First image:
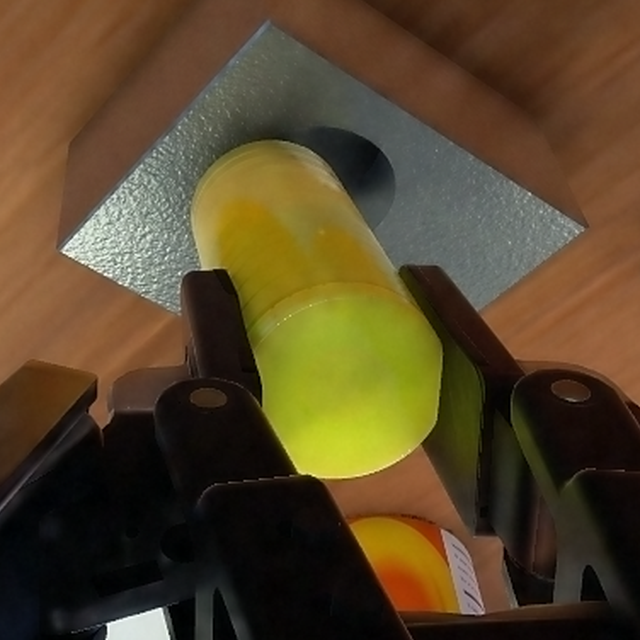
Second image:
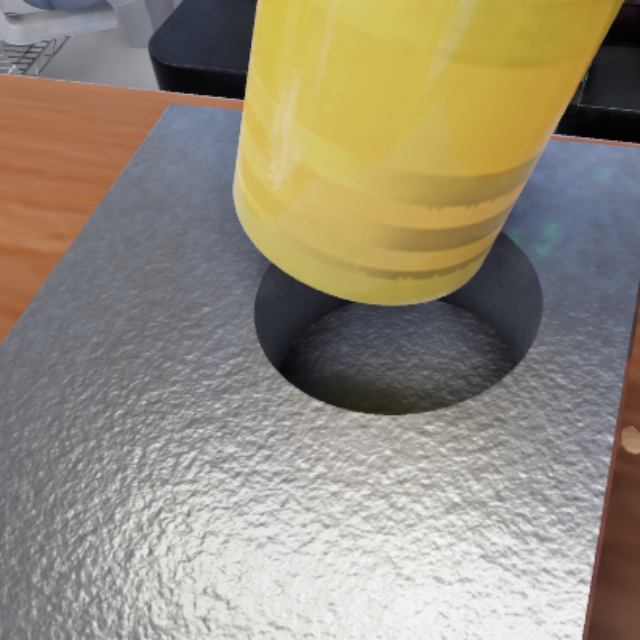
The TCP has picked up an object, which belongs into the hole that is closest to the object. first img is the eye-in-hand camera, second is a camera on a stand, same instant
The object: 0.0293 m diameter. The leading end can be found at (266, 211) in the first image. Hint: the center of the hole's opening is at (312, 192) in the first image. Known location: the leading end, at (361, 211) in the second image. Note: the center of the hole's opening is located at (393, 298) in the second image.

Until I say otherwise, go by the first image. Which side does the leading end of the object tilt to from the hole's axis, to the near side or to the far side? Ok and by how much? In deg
16° to the far side

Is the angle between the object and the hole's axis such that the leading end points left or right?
left

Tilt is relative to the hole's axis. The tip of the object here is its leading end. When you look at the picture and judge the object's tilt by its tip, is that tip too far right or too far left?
The tip is too far left.

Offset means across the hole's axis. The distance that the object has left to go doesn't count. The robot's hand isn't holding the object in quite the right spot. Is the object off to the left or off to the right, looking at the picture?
It's off to the left.

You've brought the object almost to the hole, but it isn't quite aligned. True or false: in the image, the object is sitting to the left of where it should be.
True
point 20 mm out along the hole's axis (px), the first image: (325, 264)
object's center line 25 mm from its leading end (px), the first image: (292, 271)
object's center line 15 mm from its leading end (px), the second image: (402, 85)
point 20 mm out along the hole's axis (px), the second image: (392, 138)
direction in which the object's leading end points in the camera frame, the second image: [-0.17, 0.52, 0.83]
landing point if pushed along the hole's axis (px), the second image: (363, 247)
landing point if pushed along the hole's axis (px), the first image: (264, 193)

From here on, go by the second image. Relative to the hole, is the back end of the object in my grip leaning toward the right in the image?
Yes

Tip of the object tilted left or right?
Left
